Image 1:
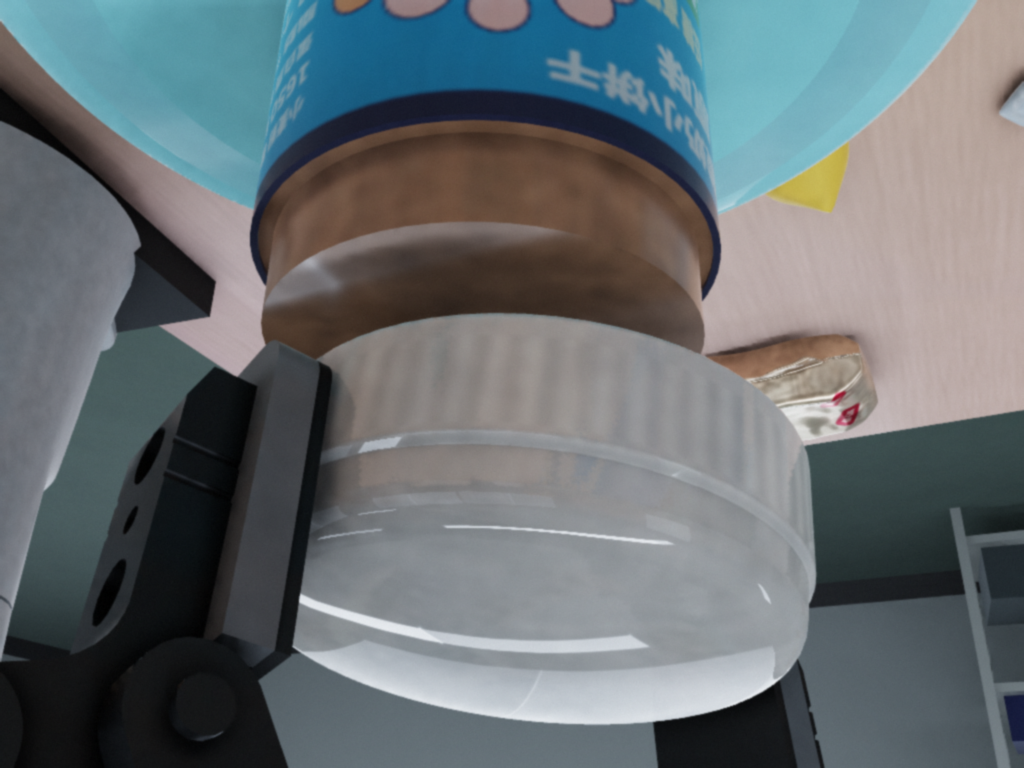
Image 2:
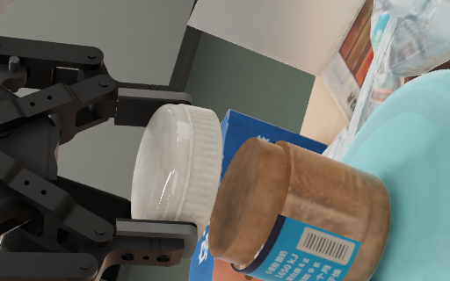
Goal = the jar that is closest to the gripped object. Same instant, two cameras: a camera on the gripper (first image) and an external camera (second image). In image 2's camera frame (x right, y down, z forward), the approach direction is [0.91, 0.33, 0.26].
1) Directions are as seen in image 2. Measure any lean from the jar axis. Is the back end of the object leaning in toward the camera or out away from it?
toward

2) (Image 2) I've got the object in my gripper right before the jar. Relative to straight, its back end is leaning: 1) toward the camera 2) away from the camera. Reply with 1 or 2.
1

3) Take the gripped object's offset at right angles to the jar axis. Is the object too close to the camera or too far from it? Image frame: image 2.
Too far

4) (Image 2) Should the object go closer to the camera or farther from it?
Closer

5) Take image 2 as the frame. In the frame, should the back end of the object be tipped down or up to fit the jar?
up

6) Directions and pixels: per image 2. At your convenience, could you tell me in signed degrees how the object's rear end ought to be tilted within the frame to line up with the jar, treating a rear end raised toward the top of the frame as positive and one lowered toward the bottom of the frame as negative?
+9°

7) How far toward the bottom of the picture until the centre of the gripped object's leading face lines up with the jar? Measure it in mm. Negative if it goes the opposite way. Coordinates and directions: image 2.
+2

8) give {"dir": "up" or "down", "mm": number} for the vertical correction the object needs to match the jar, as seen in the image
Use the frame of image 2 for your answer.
{"dir": "down", "mm": 2}

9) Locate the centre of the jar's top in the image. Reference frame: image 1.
[483, 349]

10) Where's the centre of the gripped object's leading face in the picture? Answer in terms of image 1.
[537, 473]

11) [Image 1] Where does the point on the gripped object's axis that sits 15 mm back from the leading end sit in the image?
[526, 577]

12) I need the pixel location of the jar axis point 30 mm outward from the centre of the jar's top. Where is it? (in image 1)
[477, 555]

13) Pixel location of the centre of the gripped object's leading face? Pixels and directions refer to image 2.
[196, 179]

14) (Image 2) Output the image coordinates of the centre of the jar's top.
[233, 196]

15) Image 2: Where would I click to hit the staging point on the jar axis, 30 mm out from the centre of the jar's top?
[177, 177]

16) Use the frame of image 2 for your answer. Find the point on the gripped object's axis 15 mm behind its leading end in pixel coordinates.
[167, 174]

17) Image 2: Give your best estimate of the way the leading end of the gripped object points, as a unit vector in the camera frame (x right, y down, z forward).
[0.93, 0.18, 0.32]

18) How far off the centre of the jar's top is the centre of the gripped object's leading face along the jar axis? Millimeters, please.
19 mm

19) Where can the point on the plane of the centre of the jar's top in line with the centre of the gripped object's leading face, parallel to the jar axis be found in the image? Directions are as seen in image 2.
[231, 191]

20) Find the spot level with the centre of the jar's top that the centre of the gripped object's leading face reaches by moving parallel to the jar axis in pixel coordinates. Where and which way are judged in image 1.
[538, 351]

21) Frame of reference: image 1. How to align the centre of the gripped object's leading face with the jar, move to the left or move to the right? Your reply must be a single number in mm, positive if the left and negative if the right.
+8

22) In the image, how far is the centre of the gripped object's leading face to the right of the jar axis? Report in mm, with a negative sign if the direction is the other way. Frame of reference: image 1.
+8
